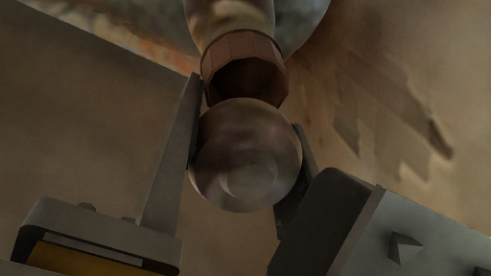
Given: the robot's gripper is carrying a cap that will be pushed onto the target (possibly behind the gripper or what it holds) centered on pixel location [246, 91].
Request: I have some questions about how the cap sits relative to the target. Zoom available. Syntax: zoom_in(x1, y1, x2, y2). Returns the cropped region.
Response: zoom_in(120, 10, 380, 270)
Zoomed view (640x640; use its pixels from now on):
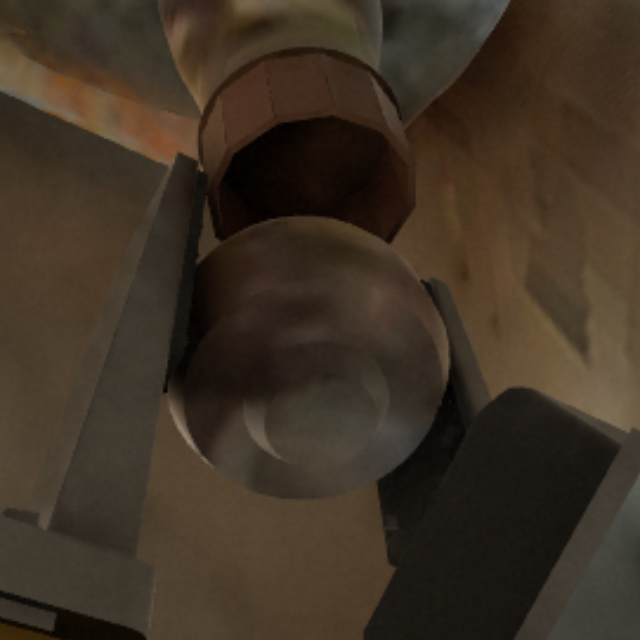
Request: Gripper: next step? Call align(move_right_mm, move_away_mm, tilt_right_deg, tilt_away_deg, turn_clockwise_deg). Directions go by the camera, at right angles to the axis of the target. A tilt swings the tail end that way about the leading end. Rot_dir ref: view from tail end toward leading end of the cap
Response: align(6.6, -9.9, -3, 19, 0)
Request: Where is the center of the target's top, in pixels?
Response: (312, 200)
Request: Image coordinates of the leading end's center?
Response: (298, 331)
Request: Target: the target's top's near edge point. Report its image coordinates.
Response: (297, 110)
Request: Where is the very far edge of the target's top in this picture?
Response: (325, 275)
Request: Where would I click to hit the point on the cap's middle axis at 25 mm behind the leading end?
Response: (319, 417)
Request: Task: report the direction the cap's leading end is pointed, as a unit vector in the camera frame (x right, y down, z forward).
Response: [-0.13, -0.46, 0.88]
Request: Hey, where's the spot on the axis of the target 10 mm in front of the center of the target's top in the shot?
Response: (321, 238)
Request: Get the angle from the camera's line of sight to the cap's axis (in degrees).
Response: 29 degrees
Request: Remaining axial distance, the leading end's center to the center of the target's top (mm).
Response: 20 mm
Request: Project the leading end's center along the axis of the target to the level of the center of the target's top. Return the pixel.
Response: (284, 249)
